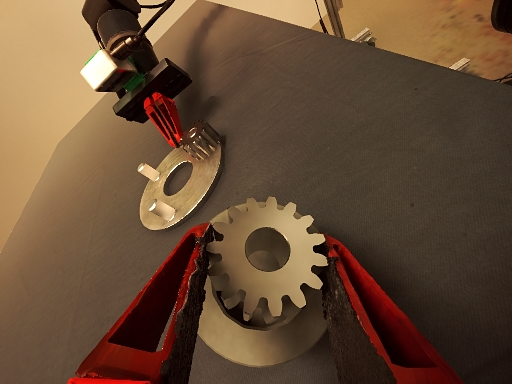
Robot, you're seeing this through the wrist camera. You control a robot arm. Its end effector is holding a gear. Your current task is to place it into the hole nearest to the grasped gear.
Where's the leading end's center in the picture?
(262, 267)
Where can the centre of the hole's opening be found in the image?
(260, 272)
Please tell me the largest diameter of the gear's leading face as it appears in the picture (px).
101 px
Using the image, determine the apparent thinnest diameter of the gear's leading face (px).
97 px
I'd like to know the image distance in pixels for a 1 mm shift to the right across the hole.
2.1
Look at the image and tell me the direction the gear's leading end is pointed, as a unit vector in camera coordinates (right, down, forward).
[-0.05, 0.53, 0.84]
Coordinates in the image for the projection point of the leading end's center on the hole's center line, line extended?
(262, 269)
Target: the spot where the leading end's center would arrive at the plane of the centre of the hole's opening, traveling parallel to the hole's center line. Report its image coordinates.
(261, 271)
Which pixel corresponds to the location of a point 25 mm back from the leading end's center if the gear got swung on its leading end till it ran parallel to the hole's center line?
(265, 257)
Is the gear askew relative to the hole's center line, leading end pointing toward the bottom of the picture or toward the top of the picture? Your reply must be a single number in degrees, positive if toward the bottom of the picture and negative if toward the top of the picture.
7
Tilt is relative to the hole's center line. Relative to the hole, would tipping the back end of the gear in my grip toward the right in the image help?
No
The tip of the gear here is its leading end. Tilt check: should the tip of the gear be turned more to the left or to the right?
right
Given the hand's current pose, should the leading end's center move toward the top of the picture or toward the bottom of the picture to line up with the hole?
down
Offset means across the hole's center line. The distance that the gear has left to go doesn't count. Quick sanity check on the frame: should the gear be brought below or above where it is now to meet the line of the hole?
Below
